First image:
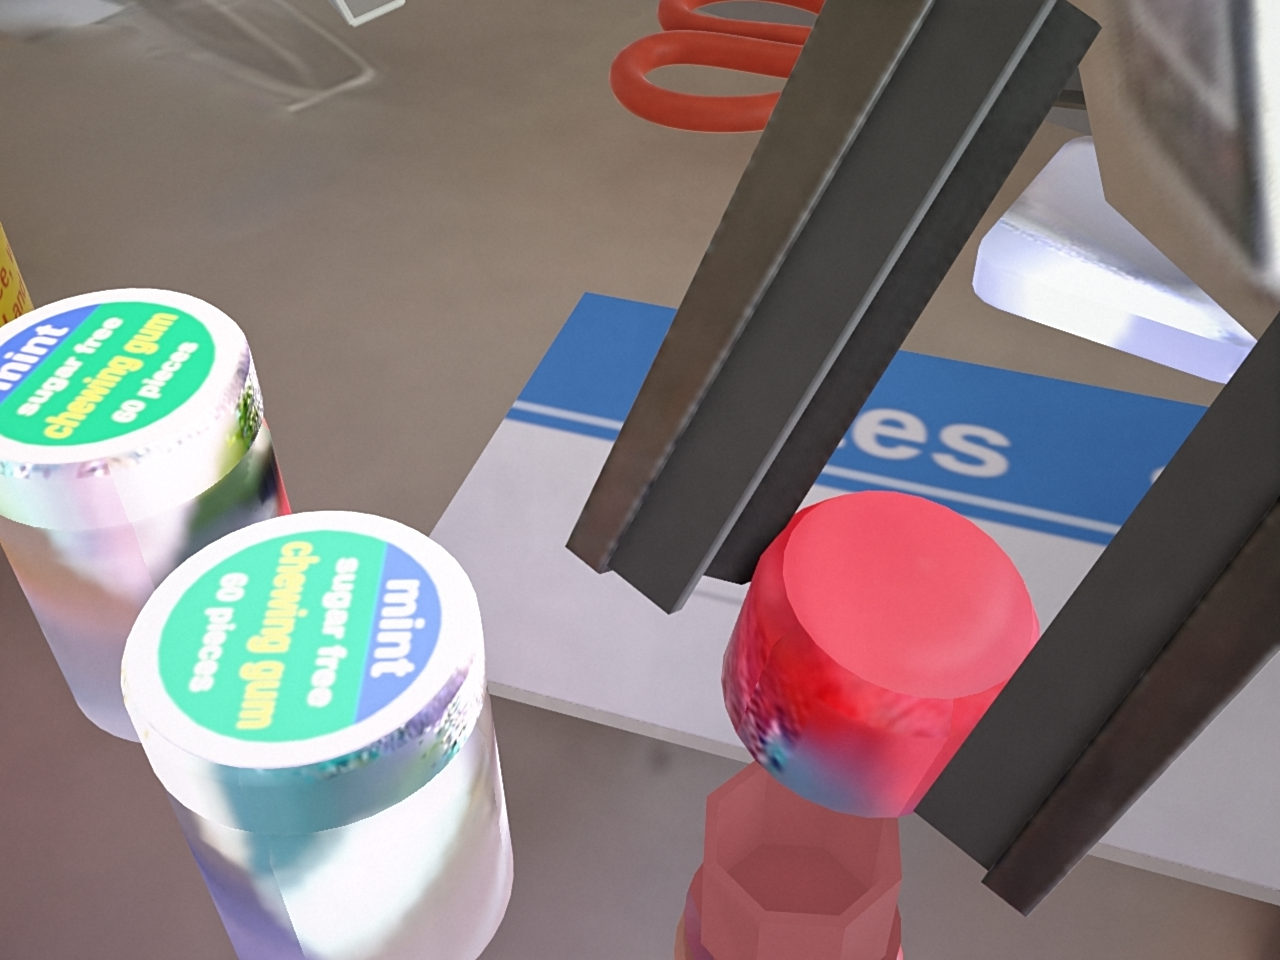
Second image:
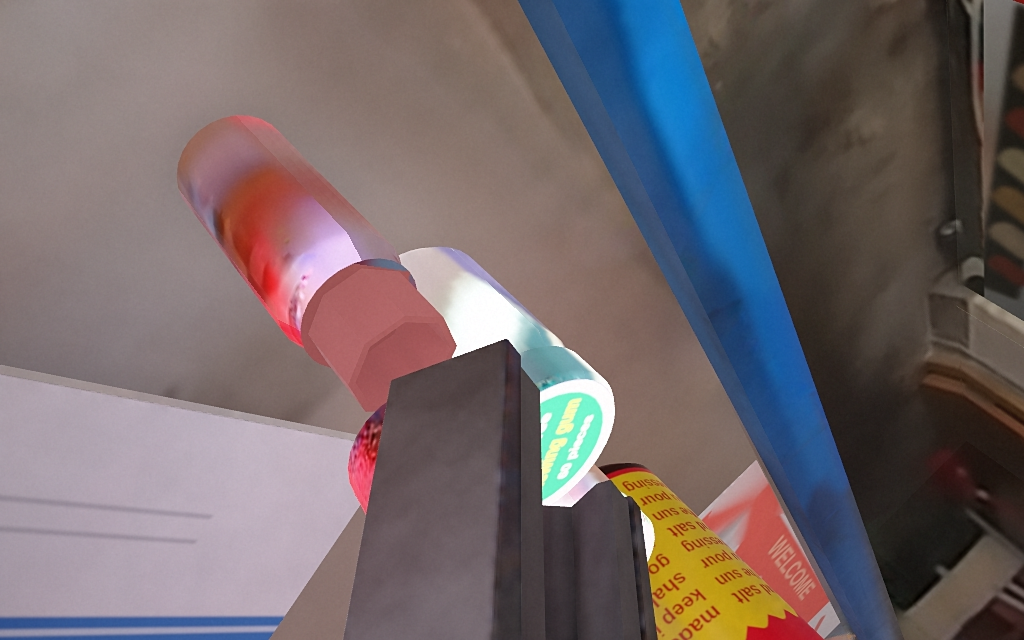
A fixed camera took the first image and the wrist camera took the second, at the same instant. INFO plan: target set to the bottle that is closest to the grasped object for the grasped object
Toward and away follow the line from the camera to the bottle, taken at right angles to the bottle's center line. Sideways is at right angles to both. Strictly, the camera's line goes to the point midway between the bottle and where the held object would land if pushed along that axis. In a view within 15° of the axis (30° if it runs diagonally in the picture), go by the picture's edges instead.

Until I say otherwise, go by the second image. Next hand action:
Tilt the grasped object's back end 3° to the right and 11° further from the camera, pivoting on its leading end. Move the grasped object 7 mm to the right. Then guide it straight on.

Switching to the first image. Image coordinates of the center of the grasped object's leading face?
(852, 696)

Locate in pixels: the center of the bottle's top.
(801, 836)

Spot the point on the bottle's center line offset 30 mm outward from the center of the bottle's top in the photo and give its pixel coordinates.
(821, 667)

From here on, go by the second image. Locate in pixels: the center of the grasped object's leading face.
(425, 449)

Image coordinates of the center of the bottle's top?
(404, 364)

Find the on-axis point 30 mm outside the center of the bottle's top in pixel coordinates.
(490, 463)

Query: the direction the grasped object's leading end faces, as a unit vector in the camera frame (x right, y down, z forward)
[-0.45, -0.45, 0.77]

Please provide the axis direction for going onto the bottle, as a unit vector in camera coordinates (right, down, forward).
[-0.57, -0.54, 0.62]

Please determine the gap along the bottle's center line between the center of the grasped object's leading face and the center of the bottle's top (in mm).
18

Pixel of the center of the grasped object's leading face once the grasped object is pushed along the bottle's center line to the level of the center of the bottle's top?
(376, 389)

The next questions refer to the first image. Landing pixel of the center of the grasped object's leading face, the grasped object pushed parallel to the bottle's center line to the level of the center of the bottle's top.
(837, 795)

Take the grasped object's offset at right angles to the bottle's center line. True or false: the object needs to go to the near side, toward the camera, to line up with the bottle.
True

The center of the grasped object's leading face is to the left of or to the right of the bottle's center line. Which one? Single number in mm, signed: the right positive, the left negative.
3

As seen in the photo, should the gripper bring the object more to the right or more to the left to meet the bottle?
It should bring it more to the left.
